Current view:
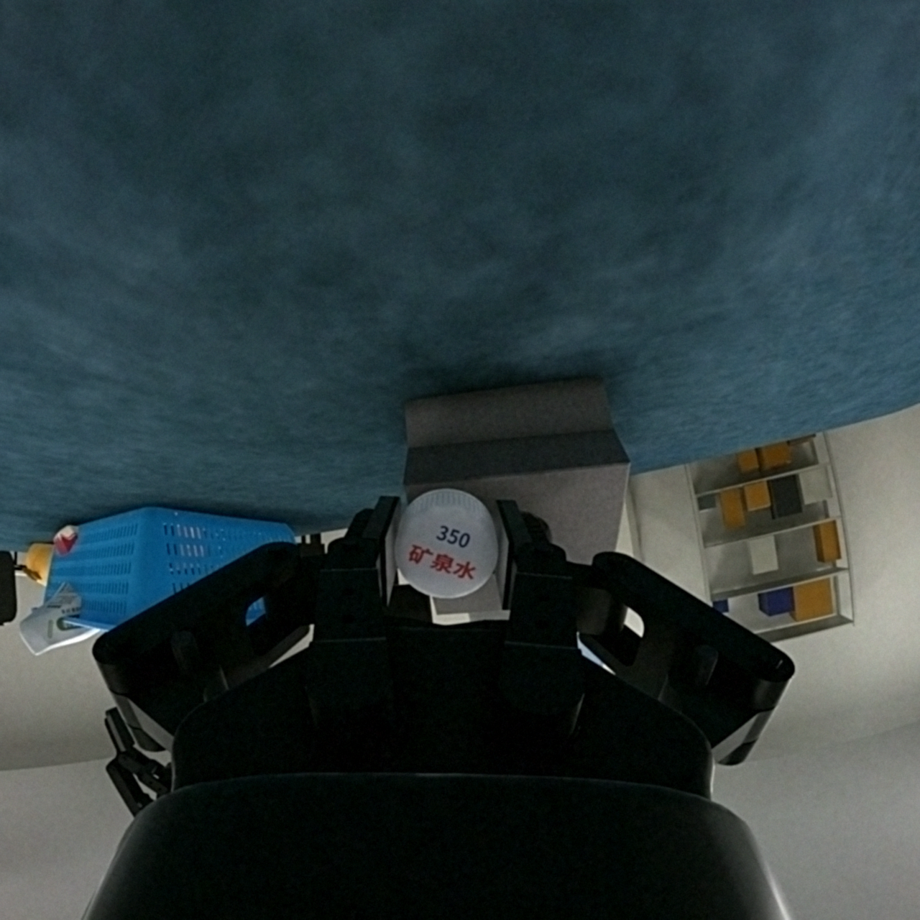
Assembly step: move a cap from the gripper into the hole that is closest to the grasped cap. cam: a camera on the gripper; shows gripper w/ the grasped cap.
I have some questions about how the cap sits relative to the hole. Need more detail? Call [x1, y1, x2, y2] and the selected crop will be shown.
[240, 320, 610, 690]
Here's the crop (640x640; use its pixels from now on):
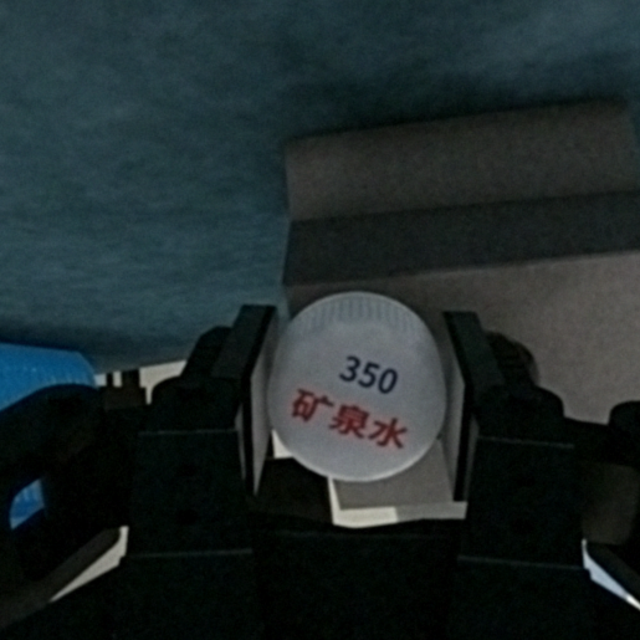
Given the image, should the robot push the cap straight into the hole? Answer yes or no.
No. Tilt the cap's rear end 2 deg to the left and 24 deg further from the camera, pivoting on its leading end. Shift the cap 21.7 mm to the right and 23.9 mm further from the camera. Then push it straight in.
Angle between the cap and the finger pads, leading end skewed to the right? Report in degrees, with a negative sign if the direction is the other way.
0
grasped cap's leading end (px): (357, 371)
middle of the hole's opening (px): (459, 388)
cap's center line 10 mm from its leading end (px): (356, 391)
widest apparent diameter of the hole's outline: 164 px
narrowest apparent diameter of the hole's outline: 111 px
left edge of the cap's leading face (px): (274, 375)
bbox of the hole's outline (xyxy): [376, 328, 540, 439]
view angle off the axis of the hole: 48 deg
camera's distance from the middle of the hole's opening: 18.4 cm
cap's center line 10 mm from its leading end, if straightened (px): (356, 408)
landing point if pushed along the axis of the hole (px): (358, 317)
